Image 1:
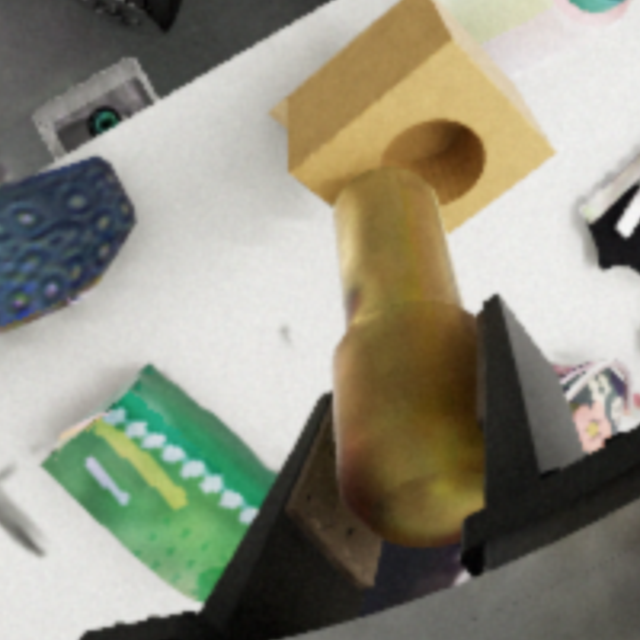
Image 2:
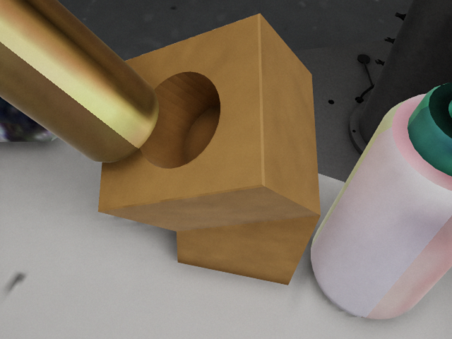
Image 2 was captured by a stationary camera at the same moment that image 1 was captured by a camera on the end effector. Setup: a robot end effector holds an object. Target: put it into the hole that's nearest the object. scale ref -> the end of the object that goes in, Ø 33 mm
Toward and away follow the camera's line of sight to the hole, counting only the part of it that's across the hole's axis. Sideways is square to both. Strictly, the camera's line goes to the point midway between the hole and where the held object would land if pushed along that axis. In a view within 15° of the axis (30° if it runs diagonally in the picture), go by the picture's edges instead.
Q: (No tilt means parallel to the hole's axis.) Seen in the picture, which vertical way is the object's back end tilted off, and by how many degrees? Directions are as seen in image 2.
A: Up, 10°

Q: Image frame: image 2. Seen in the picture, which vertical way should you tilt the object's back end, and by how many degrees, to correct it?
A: Down, 10°

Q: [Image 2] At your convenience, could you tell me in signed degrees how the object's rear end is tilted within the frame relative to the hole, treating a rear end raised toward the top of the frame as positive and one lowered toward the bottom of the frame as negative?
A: +10°

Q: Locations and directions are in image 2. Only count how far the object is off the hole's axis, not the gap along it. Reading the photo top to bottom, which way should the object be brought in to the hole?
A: Toward the top

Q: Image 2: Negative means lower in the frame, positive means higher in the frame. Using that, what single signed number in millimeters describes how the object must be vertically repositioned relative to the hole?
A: +9.9 mm

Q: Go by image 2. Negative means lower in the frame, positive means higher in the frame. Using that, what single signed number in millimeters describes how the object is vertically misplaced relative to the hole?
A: -9.9 mm

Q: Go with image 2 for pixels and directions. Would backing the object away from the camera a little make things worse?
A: Yes

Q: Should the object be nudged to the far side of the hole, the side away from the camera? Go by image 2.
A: No
